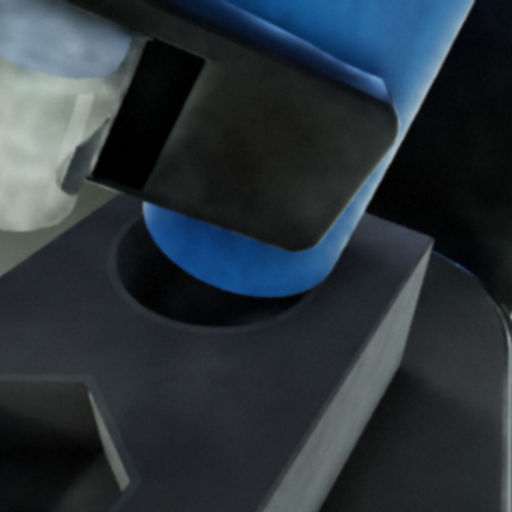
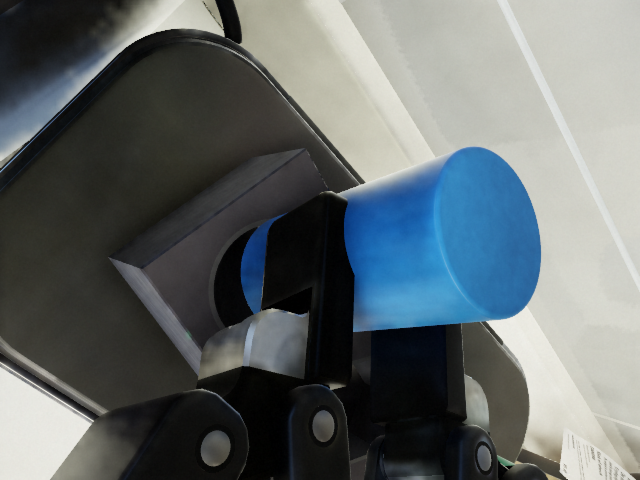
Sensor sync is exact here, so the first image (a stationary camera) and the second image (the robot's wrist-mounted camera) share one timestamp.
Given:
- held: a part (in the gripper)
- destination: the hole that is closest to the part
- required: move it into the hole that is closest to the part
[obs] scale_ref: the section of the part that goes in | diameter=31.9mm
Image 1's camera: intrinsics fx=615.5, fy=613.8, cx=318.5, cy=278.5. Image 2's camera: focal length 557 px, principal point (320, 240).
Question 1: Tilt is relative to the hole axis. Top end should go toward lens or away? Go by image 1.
away
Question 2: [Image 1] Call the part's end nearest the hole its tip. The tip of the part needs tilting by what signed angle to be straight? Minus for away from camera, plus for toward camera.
+3°
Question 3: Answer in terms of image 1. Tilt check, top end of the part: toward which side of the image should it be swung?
Left
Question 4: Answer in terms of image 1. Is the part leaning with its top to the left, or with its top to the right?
Top to the right
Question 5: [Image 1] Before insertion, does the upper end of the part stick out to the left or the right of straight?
right
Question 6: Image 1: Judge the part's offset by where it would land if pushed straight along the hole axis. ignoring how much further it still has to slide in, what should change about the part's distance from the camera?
make it farther
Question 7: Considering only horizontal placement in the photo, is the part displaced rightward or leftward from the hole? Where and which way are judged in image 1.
It's displaced rightward.
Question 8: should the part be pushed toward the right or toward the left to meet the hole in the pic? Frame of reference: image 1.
toward the left
